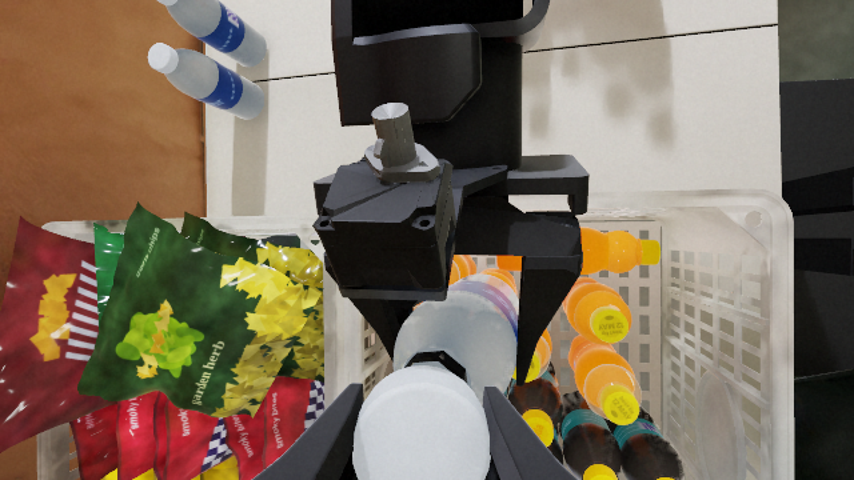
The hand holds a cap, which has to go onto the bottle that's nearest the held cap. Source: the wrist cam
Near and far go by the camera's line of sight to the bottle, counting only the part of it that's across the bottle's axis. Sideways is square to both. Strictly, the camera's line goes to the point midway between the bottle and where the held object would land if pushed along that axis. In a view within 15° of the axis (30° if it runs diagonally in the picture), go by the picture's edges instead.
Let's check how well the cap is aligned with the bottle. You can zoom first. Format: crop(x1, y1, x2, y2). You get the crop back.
crop(350, 210, 620, 480)
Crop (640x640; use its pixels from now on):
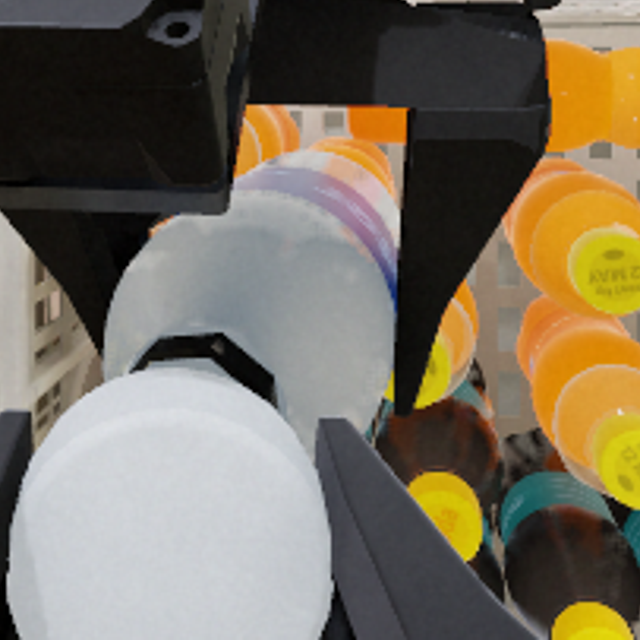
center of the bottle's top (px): (189, 432)
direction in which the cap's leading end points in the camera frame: [0.01, -0.04, 1.00]
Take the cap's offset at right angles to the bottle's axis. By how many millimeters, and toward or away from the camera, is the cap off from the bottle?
9 mm toward the camera.
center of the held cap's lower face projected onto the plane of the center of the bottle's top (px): (239, 390)
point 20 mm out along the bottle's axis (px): (154, 489)
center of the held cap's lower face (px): (171, 513)
